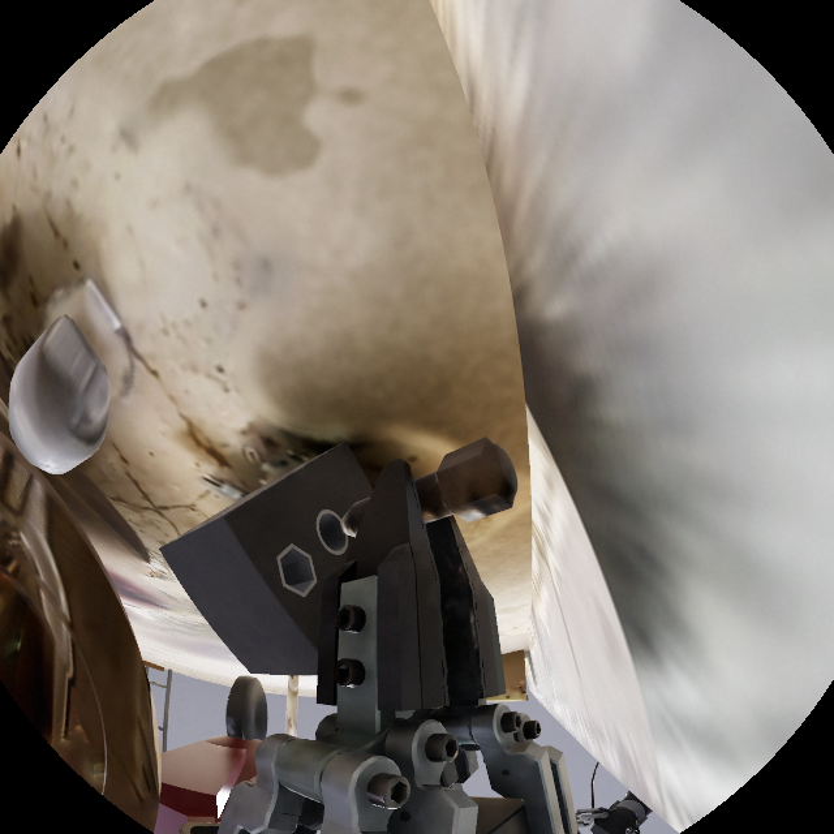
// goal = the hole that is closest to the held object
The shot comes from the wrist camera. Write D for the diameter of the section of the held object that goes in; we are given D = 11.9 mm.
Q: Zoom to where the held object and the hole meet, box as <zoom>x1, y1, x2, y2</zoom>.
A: <zoom>260, 440, 490, 670</zoom>
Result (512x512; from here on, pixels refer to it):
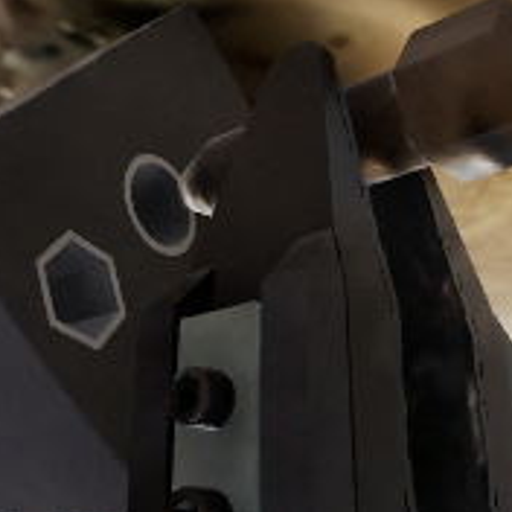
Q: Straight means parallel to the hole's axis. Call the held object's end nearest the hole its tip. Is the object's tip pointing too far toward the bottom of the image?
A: No
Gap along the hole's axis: 10 mm
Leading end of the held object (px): (190, 191)
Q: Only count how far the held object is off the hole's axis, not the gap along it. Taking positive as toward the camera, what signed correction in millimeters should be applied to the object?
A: -6 mm
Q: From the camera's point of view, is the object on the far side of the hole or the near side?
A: The near side
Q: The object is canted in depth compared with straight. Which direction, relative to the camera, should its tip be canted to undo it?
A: Toward the camera
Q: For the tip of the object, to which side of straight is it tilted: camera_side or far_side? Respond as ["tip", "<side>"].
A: ["tip", "far_side"]
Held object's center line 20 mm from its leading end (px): (299, 156)
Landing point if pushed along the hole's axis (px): (136, 211)
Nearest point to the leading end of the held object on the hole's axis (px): (214, 184)
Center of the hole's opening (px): (161, 204)
